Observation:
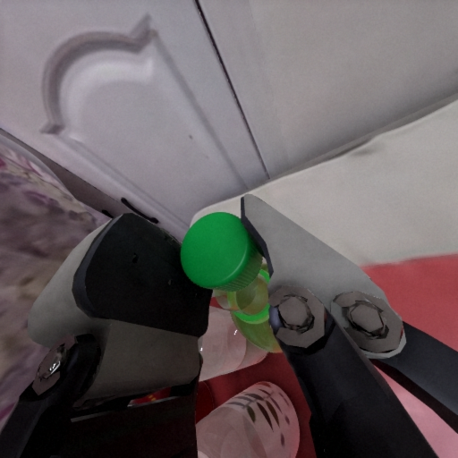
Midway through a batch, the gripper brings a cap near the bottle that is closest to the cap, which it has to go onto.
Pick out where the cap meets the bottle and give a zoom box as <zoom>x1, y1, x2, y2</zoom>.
<zoom>150, 200, 300, 350</zoom>
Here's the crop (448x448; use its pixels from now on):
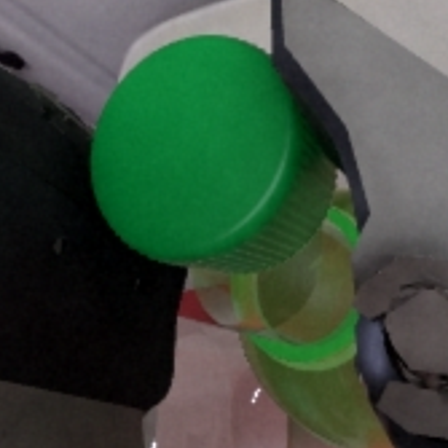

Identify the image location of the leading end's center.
[242, 171]

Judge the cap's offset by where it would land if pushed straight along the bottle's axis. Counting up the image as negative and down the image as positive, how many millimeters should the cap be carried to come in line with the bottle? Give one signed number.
+9.7 mm

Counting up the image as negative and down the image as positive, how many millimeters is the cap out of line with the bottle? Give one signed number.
-9.7 mm

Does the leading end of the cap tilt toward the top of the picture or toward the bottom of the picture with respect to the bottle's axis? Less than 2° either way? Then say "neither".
Up

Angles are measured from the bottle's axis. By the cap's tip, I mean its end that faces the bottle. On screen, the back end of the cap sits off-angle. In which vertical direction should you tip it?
Up

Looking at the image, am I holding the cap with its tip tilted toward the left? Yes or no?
Yes

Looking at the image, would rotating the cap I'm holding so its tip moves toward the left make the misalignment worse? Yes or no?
Yes

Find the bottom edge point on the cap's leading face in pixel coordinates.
[249, 275]

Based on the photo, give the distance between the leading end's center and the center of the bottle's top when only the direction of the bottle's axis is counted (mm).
30.4 mm

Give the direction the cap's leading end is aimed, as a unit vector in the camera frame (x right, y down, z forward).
[0.38, 0.37, 0.85]

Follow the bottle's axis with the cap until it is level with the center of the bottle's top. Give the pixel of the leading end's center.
[309, 223]

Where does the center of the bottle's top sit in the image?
[295, 274]

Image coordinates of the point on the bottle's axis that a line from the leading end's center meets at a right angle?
[220, 234]

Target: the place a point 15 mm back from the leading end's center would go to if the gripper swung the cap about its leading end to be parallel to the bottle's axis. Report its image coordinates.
[193, 133]

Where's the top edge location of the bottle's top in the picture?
[290, 199]

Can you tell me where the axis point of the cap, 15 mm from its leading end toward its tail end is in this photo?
[202, 147]
